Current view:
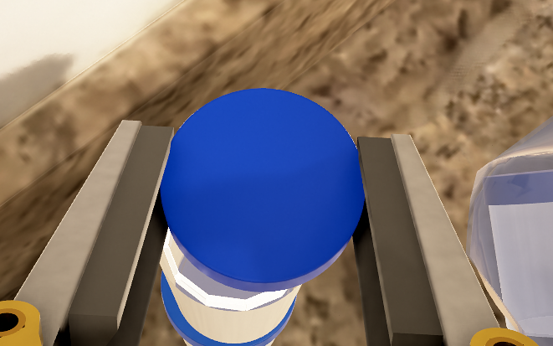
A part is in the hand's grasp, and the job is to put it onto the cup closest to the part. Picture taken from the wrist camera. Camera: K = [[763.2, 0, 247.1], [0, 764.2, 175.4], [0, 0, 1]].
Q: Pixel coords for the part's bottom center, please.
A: (261, 194)

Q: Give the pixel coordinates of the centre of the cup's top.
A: (236, 231)

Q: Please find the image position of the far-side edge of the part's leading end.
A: (268, 105)

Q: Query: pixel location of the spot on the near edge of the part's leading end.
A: (254, 291)

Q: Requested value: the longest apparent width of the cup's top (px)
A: 148 px

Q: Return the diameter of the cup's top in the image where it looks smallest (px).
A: 140 px

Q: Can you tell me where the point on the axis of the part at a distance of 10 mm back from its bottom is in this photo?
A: (262, 180)

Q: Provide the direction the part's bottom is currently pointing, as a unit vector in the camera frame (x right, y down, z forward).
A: [-0.01, 0.32, 0.95]

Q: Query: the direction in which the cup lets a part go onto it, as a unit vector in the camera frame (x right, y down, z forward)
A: [-0.03, 0.39, 0.92]

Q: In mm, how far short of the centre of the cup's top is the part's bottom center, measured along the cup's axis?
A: 26.3 mm

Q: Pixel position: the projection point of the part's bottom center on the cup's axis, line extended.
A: (238, 194)

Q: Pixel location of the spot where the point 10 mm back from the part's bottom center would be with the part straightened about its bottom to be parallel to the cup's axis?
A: (263, 177)

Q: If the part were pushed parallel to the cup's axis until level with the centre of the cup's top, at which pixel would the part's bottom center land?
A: (257, 231)

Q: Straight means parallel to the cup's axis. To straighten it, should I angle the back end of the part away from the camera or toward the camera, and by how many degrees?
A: Away from the camera, 4.3 degrees

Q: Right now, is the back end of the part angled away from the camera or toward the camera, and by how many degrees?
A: Toward the camera, 4.3 degrees

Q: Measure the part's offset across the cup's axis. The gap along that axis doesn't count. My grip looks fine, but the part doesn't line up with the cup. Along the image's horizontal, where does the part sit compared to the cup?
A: To the right of it.

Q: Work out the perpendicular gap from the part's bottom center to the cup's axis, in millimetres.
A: 5.4 mm
